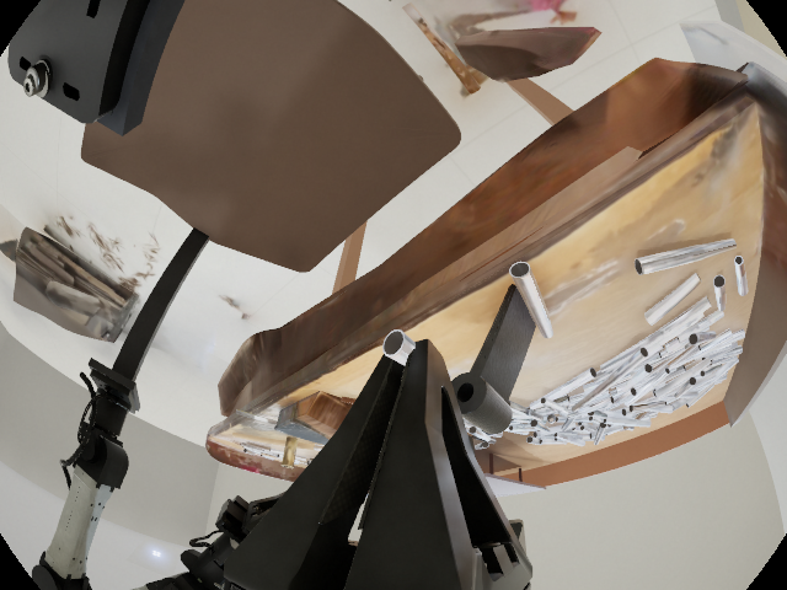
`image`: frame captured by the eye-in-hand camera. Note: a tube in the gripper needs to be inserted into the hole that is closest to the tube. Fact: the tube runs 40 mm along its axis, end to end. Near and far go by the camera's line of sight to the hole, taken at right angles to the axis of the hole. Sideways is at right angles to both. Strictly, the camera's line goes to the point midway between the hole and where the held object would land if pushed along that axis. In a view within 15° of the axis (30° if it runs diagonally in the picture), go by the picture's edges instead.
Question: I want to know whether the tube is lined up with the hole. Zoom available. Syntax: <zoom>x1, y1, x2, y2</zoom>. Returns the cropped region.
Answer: <zoom>400, 330, 530, 460</zoom>
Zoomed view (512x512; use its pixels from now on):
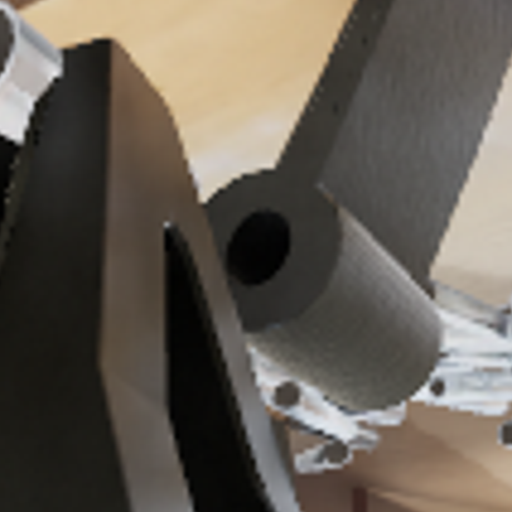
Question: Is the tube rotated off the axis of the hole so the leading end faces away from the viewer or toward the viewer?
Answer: away
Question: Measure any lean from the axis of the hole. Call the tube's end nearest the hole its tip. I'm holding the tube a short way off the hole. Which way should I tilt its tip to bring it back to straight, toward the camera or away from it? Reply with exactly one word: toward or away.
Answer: toward
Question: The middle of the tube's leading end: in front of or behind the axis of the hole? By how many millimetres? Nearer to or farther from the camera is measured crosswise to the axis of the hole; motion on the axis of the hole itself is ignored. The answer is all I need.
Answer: 4.7 mm behind
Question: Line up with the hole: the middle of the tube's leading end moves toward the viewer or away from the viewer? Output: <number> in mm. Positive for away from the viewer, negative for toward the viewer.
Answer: -4.7
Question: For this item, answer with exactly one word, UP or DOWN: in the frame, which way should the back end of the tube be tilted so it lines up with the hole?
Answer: UP
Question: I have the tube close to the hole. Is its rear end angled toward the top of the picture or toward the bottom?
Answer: Bottom
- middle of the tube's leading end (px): (176, 193)
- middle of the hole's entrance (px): (257, 247)
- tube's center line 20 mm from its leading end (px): (91, 134)
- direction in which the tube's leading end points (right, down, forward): [0.49, 0.47, 0.73]
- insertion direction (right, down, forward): [0.57, 0.56, 0.61]
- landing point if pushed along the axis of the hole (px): (222, 230)
